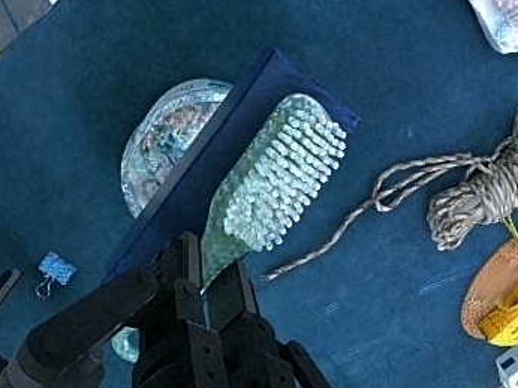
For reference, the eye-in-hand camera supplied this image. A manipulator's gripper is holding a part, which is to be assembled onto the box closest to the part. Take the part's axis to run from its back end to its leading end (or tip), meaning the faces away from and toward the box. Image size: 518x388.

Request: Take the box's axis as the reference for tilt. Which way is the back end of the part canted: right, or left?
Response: It's canted right.

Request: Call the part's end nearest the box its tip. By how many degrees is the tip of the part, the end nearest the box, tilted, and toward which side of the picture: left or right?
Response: 4° to the left

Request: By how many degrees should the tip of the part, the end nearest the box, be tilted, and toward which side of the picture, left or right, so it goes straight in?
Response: 4° to the right

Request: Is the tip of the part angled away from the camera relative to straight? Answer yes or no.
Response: yes

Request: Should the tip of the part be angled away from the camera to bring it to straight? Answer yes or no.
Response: no

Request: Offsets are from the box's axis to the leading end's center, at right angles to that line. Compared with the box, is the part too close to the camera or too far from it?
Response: Too far

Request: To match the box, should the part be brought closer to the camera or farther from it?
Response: Closer

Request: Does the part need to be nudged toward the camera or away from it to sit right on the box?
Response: Toward it

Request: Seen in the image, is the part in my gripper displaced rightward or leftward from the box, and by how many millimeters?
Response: Leftward, 2.9 mm

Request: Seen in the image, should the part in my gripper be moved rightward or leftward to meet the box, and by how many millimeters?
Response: Rightward, 2.9 mm
